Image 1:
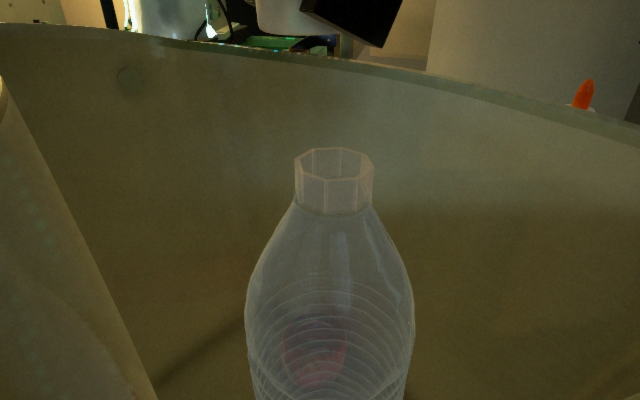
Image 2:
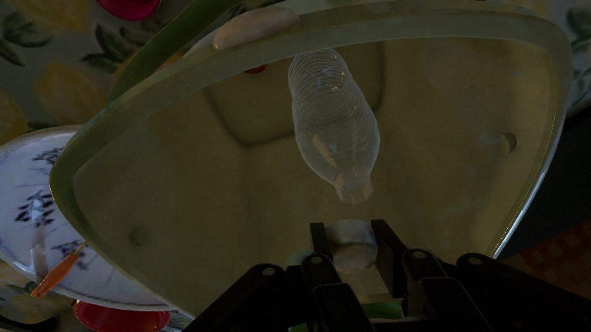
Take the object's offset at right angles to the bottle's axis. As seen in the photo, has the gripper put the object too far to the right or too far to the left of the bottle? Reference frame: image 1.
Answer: It has put it too far to the left.
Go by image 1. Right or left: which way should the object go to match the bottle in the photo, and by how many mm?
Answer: Right, 6.4 mm
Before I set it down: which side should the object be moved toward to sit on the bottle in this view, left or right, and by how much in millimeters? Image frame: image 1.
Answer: Right, 6.4 millimeters
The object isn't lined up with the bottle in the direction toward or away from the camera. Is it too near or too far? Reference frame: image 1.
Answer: Too far
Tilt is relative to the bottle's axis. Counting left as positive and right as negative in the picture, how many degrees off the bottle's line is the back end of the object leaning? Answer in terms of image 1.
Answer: 2°
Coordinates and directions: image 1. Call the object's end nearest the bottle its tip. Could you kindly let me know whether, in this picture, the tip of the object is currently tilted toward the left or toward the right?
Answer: The tip is tilted toward the right.
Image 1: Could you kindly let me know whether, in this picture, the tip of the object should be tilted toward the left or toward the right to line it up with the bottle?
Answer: The tip should be tilted toward the left.
